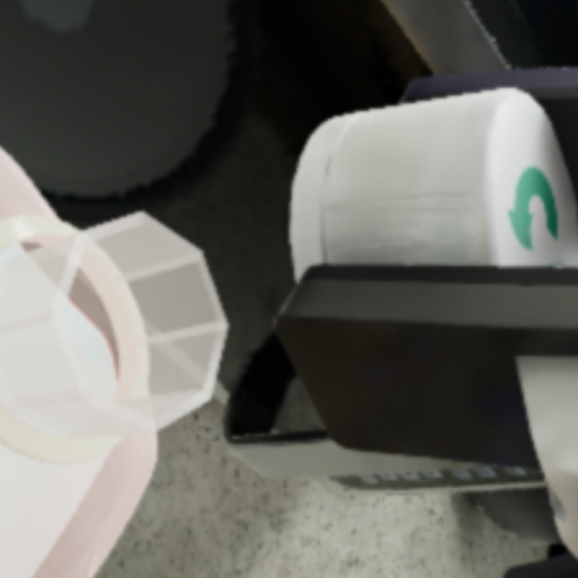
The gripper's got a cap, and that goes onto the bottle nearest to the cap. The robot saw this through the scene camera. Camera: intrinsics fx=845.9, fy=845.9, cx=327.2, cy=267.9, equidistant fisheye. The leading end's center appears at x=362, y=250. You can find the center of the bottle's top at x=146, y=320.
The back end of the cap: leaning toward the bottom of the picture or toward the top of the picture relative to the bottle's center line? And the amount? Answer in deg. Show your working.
Leading end at x=362, y=250
20 mm back along its center line: x=519, y=231
If it were straight, that would be at x=512, y=213
The difference has a component of 19.1 px toward the bottom of the picture
At about 9.42 px/mm, that's 19.1 / 9.42 = 2.0 mm
Its back end leans asin(2.0 / 20) = 6° that way, so its leading end points toward the top of the picture
Answer: 6° down
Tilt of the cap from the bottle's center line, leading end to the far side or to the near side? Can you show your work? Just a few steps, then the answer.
If it were straight, the cap would be seen about 54° from end-on
It's seen about 58° from end-on
Its back end leans 58 - 54 = 4° to the far side, so its leading end points to the near side
Answer: Near side
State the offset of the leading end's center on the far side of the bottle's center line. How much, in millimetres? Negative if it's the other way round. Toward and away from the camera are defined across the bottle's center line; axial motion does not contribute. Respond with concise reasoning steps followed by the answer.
Leading end at x=362, y=250, bottle at x=146, y=320
Gap along the axis ≈ 16.3 mm
Pushed straight on, it lands at x=264, y=275
Its miss has a component of 125.0 px to the far side
Scale that way ≈ 5.95 px/mm
Offset = 125.0 / 5.95 = 21.0 mm
Answer: 21.0
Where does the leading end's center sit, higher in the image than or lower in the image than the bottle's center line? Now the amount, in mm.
2.0 mm higher
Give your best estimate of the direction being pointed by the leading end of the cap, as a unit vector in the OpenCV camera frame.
[-0.81, 0.09, 0.57]
